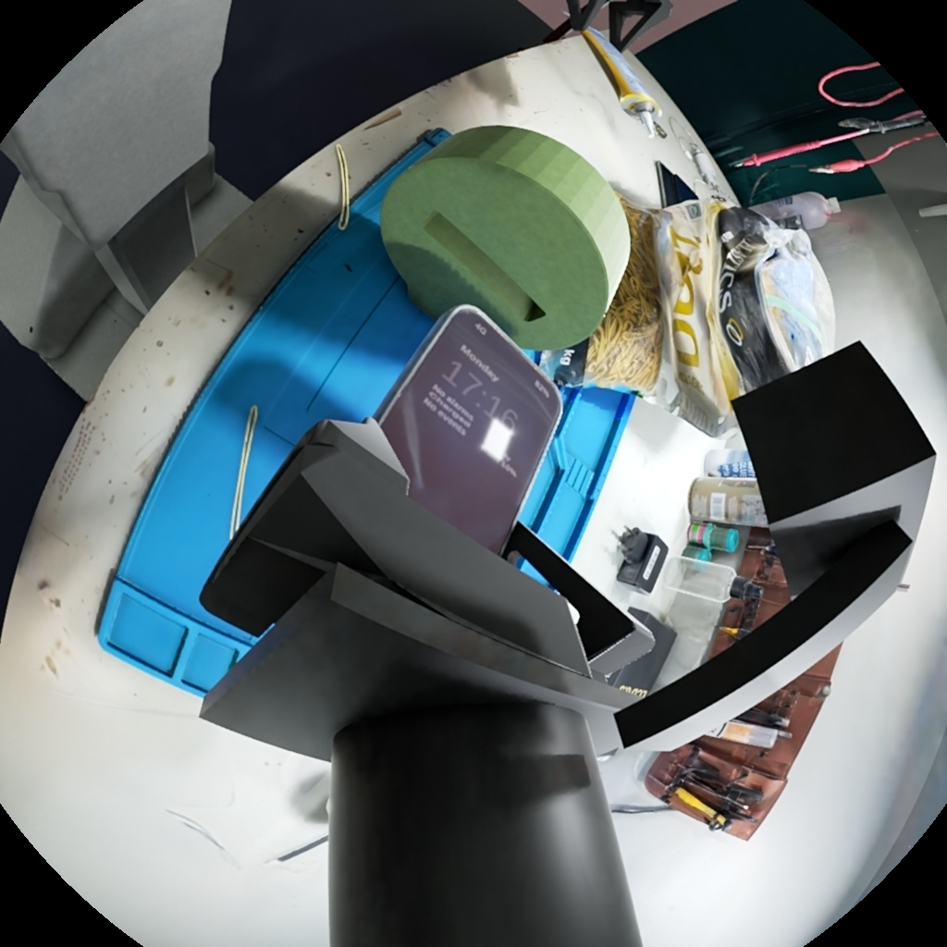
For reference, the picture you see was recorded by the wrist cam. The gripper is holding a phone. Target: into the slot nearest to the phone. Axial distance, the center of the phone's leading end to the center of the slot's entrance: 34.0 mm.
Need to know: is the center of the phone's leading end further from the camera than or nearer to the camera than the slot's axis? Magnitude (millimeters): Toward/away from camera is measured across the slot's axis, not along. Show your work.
Leading end at [513, 351], slot at [484, 268]
Gap along the axis ≈ 34.0 mm
Pushed straight in, it lands at [540, 304]
Its miss has a component of 0.9 px further from the camera
Scale that way ≈ 1.21 px/mm
Offset = 0.9 / 1.21 = 0.7 mm
Answer: 0.7 mm further

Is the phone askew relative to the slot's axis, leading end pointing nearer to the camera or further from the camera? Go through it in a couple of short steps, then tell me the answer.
If it were straight, the phone would be seen about 58° from end-on
It's seen about 51° from end-on
Its back end leans 58 - 51 = 7° nearer to the camera, so its leading end points further from the camera
Answer: Further

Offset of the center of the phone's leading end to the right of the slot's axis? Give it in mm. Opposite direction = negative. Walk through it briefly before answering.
Leading end at [513, 351], slot at [484, 268]
Gap along the axis ≈ 34.0 mm
Pushed straight in, it lands at [540, 304]
Its miss has a component of 66.5 px to the right
Scale that way ≈ 1.94 px/mm
Offset = 66.5 / 1.94 = 34.3 mm
Answer: 34.3
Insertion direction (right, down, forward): [0.46, -0.86, 0.24]
